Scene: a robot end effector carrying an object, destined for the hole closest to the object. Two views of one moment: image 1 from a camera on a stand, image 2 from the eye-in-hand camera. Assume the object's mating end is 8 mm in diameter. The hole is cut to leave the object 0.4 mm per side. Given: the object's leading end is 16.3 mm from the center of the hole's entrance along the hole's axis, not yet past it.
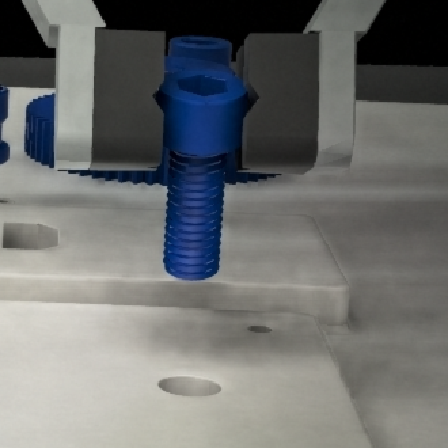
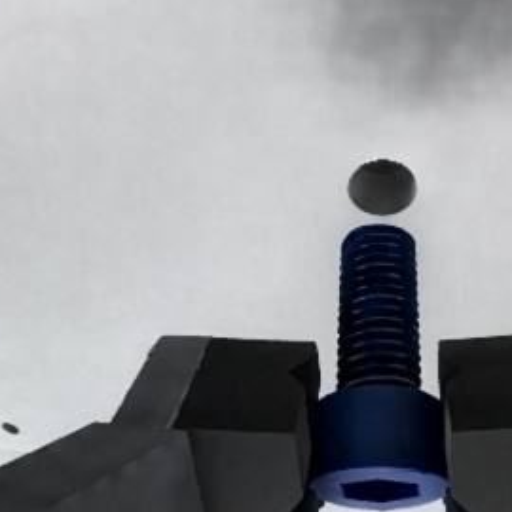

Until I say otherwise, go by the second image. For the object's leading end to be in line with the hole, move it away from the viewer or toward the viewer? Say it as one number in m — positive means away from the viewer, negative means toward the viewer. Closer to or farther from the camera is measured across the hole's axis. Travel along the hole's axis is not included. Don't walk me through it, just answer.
0.0048
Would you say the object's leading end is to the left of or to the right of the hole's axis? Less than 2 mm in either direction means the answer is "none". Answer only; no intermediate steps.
none
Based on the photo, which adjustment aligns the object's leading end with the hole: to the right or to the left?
Right
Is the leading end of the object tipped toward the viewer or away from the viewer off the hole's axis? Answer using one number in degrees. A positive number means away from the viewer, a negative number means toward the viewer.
-11
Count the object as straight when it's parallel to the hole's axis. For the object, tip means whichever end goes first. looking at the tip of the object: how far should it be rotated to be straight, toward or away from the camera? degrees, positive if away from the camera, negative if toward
+11°
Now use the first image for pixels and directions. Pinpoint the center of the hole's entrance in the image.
(189, 385)
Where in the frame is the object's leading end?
(190, 267)
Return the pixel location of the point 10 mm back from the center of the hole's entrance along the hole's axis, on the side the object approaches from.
(194, 319)
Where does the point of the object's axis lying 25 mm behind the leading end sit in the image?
(201, 106)
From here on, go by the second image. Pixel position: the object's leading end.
(378, 243)
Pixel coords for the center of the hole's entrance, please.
(382, 188)
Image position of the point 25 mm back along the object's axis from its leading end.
(379, 459)
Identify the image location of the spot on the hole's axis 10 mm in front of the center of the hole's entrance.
(384, 238)
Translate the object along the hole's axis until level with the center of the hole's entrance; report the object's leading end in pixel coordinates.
(377, 158)
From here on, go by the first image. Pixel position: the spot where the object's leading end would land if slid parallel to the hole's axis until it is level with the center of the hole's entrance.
(183, 374)
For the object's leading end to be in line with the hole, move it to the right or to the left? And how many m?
Right, 0.0010 m
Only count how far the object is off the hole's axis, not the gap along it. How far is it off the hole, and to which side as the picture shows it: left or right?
1.0 mm to the left
